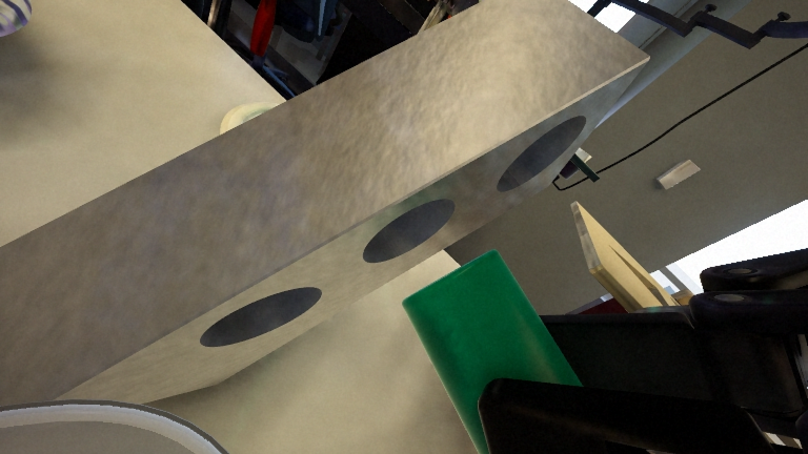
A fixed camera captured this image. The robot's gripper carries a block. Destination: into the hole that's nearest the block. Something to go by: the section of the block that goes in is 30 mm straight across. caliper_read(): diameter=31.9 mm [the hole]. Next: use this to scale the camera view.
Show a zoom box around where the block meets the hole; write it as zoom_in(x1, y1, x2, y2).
zoom_in(290, 150, 550, 410)
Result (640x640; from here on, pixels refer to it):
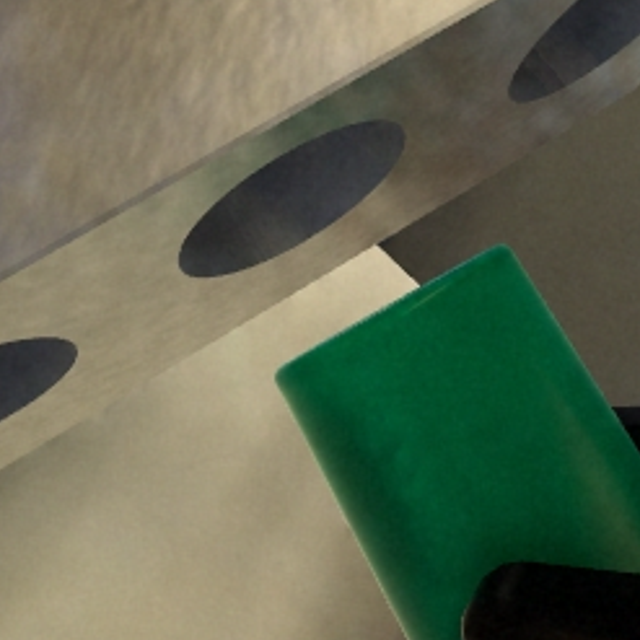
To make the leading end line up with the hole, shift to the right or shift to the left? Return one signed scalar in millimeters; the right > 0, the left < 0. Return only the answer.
-3
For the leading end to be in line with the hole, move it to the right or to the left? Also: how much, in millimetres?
Left, 3 mm
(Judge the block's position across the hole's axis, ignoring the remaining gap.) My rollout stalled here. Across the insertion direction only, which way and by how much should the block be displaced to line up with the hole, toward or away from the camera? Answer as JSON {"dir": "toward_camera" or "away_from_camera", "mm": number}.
{"dir": "away_from_camera", "mm": 2}
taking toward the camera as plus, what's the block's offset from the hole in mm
+2 mm
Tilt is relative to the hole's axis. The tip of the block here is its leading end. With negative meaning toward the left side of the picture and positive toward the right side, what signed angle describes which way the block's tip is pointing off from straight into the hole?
+3°
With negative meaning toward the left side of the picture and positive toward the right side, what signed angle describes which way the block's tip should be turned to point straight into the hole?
-3°
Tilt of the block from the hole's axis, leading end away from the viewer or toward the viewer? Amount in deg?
Toward, 8°
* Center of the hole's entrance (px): [295, 205]
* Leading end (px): [386, 306]
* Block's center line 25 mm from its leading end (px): [510, 520]
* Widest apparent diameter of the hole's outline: 263 px
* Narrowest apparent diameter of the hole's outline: 85 px
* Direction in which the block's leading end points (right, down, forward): [-0.48, -0.85, 0.22]
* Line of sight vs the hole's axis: 71°
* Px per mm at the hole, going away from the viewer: 2.6
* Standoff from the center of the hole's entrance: 16 mm
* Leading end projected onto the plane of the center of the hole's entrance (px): [311, 190]
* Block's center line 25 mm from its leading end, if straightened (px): [526, 523]
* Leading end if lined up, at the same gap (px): [368, 320]
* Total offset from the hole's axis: 3 mm
